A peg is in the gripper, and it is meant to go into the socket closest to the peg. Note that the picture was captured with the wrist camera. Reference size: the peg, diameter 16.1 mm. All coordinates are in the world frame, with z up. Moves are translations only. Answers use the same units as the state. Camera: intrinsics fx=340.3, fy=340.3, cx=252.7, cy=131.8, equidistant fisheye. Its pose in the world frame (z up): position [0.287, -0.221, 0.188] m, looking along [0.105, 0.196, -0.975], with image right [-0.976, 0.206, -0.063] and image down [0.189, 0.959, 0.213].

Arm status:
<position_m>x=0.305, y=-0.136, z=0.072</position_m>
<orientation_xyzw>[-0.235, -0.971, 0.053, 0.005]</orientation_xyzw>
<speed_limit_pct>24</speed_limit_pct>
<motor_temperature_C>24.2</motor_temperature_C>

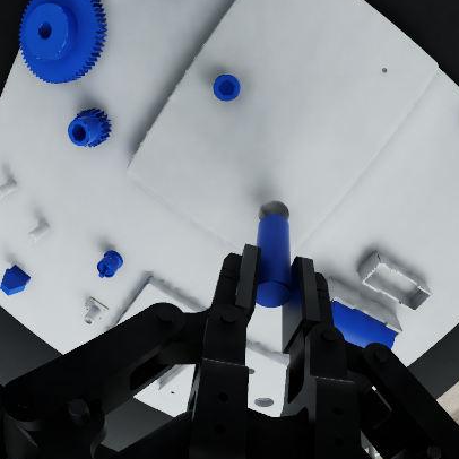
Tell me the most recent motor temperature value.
24.2 C
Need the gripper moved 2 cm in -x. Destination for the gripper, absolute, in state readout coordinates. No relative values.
x=0.285, y=-0.136, z=0.072
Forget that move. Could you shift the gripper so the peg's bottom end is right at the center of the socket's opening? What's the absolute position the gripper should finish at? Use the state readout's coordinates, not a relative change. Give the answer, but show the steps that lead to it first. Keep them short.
Now at x=0.305, y=-0.136, z=0.072
Move by x=0.000, y=0.000, z=-0.013
x: 0.305 + 0.000 = 0.305
y: -0.136 + 0.000 = -0.136
z: 0.072 - 0.013 = 0.059
Answer: x=0.305, y=-0.136, z=0.059
